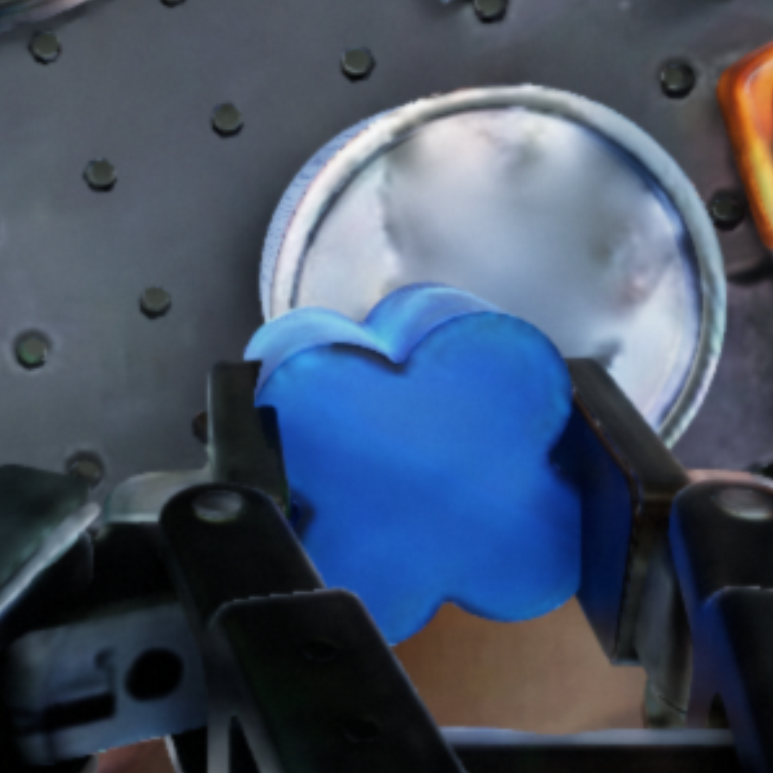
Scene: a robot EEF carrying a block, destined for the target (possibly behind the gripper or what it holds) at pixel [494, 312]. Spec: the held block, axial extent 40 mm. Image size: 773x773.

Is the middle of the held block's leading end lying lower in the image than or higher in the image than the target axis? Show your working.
Leading end at (379, 418), target at (494, 312)
Gap along the axis ≈ 1.8 mm
Pushed straight in, it lands at (377, 416)
Its miss has a component of 105.1 px toward the bottom of the picture
Scale that way ≈ 6.82 px/mm
Offset = 105.1 / 6.82 = 15.4 mm
So: lower

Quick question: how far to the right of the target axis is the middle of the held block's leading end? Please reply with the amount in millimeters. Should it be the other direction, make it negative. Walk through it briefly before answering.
Leading end at (379, 418), target at (494, 312)
Gap along the axis ≈ 1.8 mm
Pushed straight in, it lands at (377, 416)
Its miss has a component of 113.8 px to the left
Scale that way ≈ 6.98 px/mm
Offset = 113.8 / 6.98 = 16.3 mm
So: -16.3

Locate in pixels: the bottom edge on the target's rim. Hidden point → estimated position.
(487, 507)

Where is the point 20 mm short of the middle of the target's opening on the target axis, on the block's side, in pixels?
(528, 330)

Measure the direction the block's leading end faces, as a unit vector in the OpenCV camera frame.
[0.05, -0.14, 0.99]

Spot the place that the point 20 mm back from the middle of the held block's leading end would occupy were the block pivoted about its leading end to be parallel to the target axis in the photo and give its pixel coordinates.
(398, 449)
